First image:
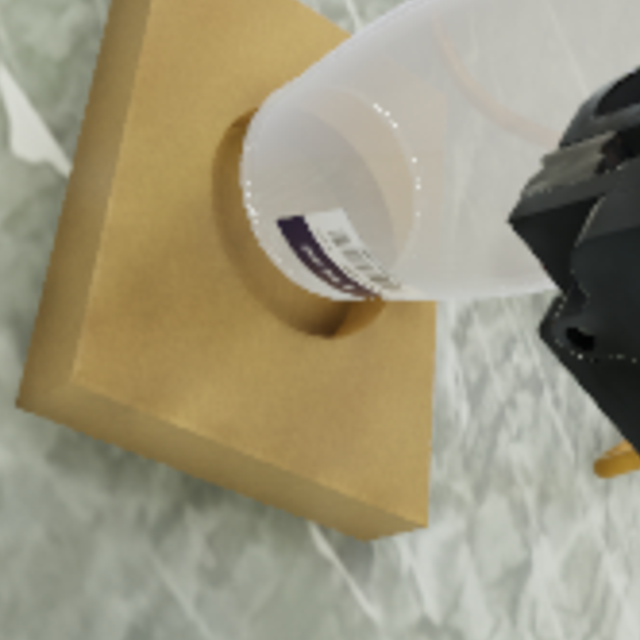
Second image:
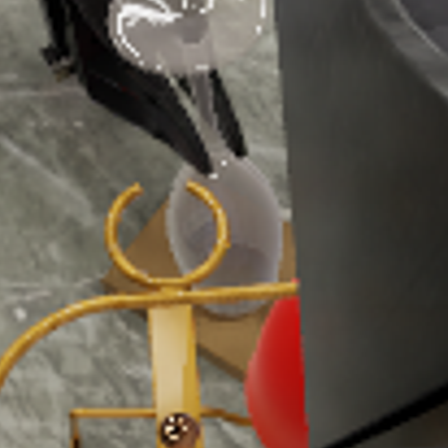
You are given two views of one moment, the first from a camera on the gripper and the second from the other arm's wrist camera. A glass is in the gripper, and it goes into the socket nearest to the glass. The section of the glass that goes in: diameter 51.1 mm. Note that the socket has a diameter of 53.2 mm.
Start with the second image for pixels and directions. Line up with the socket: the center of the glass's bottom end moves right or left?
left
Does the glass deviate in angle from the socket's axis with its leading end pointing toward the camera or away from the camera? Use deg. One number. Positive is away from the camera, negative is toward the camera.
-8
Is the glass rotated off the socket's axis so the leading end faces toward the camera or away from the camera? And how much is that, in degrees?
toward, 8°
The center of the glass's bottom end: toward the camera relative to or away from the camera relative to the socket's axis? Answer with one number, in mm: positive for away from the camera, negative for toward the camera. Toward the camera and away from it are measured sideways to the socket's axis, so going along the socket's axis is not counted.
-2.6
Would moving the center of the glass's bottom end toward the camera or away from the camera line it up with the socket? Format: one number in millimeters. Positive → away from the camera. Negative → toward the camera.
2.6
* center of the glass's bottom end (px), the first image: [333, 187]
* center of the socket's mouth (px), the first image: [308, 218]
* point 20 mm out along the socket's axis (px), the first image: [372, 186]
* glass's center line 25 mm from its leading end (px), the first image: [409, 162]
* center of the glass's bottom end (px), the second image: [234, 277]
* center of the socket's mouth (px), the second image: [226, 277]
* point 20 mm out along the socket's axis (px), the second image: [227, 264]
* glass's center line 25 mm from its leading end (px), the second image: [230, 254]
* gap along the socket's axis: 7.3 mm
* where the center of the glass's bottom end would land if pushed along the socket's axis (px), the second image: [233, 282]
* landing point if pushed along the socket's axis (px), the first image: [310, 198]
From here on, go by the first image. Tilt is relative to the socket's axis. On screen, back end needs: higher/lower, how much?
Higher, 5°
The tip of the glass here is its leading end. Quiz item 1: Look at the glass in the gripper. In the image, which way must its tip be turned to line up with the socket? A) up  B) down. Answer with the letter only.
B
